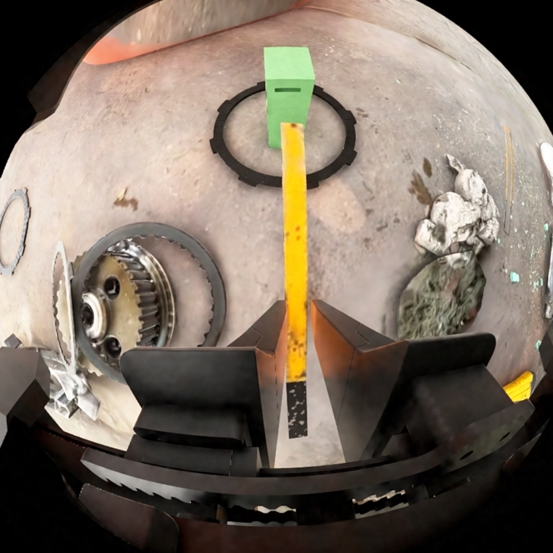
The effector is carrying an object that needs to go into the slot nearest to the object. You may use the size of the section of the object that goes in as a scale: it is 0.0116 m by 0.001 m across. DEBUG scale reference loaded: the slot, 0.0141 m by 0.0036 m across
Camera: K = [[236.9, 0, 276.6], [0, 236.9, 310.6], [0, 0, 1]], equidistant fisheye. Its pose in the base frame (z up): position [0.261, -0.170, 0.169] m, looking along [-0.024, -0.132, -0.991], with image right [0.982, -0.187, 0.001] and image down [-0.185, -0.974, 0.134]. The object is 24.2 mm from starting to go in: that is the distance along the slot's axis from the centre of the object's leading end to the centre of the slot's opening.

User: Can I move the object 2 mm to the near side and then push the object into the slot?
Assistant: No. Tilt the object's tail end 2° right and 5° to the near side, pivoting on its leading end. Turn it 8° counterclockwise, as seen from its tail end. Then make that move, and slide it straight in.

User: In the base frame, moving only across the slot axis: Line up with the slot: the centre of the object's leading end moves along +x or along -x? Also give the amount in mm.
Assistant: 0 mm

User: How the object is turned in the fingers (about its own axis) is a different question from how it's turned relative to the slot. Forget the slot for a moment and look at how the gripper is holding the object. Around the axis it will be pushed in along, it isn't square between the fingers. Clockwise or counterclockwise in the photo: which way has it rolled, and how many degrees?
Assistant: clockwise, 9 degrees

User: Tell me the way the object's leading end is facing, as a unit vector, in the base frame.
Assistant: [0.16, 0.98, 0.09]

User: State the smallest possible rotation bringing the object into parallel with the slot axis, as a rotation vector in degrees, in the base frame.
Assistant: [-5, 1, 2]

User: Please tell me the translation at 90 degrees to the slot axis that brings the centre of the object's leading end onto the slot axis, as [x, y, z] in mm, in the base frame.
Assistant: [-0.4, 0.1, 2.4]
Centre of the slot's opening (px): (287, 89)
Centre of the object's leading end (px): (292, 123)
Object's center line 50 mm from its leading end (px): (296, 213)
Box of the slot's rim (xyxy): [274, 88, 301, 92]
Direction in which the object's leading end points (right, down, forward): [-0.03, -0.97, -0.22]
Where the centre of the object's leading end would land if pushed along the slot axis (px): (288, 92)
